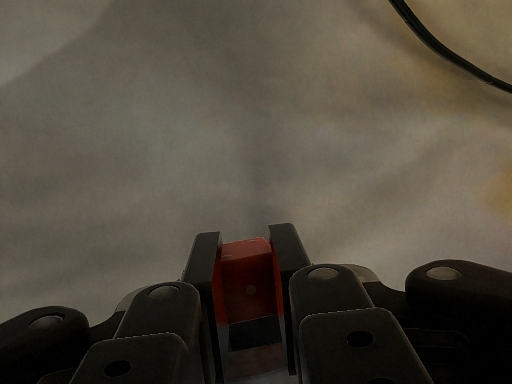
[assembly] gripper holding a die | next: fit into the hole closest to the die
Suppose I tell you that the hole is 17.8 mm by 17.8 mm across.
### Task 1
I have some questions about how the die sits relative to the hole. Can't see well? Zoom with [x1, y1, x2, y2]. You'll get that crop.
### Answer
[160, 200, 330, 370]
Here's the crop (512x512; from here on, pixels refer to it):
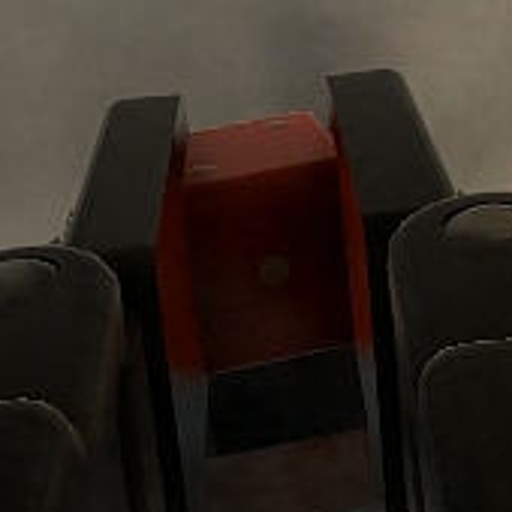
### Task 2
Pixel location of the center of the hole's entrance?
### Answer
[285, 391]
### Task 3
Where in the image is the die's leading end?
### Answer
[265, 325]
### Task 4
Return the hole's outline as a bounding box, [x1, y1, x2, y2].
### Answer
[175, 326, 389, 465]
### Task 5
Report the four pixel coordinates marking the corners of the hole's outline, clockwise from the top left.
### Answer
[194, 363], [381, 326], [389, 424], [175, 465]
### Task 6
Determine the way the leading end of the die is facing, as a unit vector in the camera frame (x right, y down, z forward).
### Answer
[0.12, 0.97, 0.19]
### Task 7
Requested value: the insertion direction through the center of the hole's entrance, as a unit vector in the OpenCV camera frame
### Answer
[0.22, 0.95, 0.20]
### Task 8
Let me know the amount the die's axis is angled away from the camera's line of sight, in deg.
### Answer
66
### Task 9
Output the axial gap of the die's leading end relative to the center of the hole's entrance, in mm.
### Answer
6.4
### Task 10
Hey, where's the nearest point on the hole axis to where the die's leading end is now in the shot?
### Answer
[268, 324]
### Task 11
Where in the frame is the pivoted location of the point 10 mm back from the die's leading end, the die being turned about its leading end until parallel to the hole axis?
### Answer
[239, 218]
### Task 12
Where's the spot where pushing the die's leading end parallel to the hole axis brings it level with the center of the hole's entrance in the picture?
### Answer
[282, 392]
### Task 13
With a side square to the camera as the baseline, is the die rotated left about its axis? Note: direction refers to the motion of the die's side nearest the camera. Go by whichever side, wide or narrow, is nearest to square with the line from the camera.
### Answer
No
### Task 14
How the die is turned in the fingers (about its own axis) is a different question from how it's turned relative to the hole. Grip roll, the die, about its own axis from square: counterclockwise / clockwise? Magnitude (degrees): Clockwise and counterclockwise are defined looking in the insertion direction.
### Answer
12° counterclockwise
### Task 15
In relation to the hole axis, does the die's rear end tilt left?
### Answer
No
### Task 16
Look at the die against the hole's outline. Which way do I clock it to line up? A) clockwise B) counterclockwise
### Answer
A
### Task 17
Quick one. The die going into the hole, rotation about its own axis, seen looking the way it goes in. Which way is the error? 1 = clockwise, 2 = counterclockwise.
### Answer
2
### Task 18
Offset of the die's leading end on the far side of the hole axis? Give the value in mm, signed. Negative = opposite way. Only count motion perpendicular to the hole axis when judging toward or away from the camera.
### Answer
-0.1
